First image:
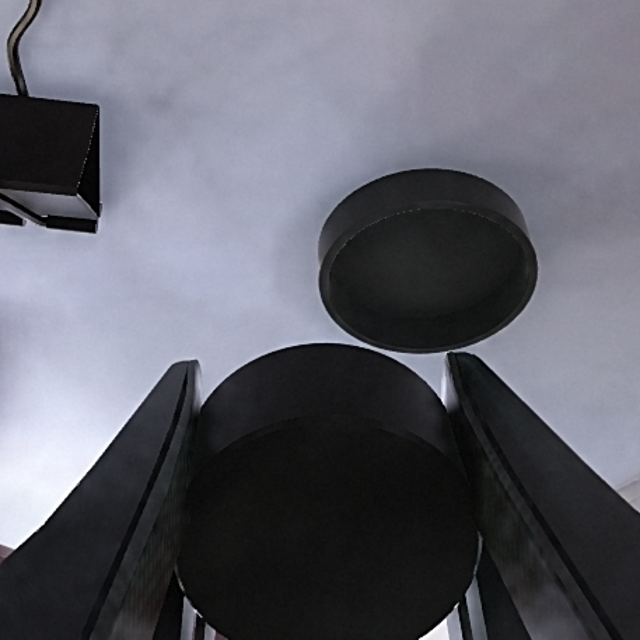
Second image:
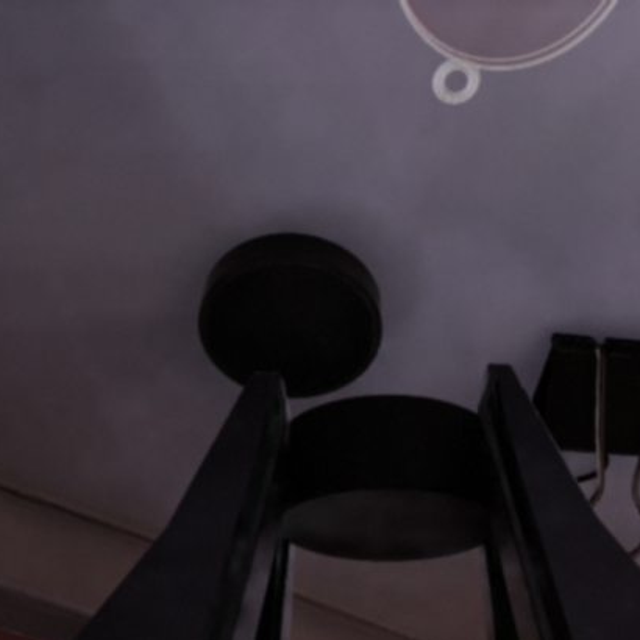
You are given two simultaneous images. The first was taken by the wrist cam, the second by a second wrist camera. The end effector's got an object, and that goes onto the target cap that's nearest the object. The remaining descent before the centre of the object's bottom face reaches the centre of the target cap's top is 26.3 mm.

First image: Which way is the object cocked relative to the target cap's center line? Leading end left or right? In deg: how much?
Left, 3 degrees
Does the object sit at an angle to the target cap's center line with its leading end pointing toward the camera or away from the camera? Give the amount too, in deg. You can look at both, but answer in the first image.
Away, 18 degrees
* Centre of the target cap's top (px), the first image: (428, 284)
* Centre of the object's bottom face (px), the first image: (321, 459)
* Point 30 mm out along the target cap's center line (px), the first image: (461, 486)
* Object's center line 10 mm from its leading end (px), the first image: (326, 527)
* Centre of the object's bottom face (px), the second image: (387, 443)
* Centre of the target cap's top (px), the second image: (290, 333)
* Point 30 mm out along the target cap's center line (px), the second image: (279, 468)
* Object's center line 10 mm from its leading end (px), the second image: (388, 508)
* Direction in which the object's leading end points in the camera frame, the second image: [0.01, -0.87, 0.49]
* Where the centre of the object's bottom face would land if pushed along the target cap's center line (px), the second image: (381, 328)
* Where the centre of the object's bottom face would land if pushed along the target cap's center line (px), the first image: (319, 287)
